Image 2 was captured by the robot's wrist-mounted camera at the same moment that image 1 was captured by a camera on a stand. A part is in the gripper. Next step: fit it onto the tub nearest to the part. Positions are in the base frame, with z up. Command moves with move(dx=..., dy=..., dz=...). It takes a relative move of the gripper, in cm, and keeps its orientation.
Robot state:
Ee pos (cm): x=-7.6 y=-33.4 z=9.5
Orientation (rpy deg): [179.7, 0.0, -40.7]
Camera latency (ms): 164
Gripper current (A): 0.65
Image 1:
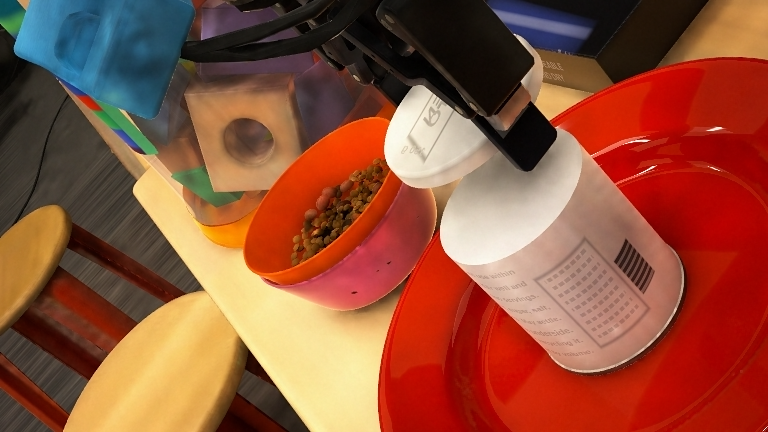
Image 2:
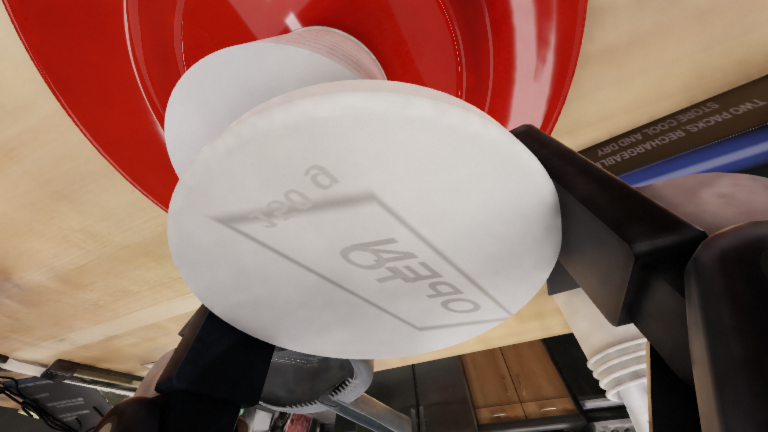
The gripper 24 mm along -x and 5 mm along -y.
move(dx=-2.4, dy=-0.5, dz=0.0)
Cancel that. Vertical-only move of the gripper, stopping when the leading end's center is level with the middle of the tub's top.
move(dx=0.0, dy=0.0, dz=-2.9)
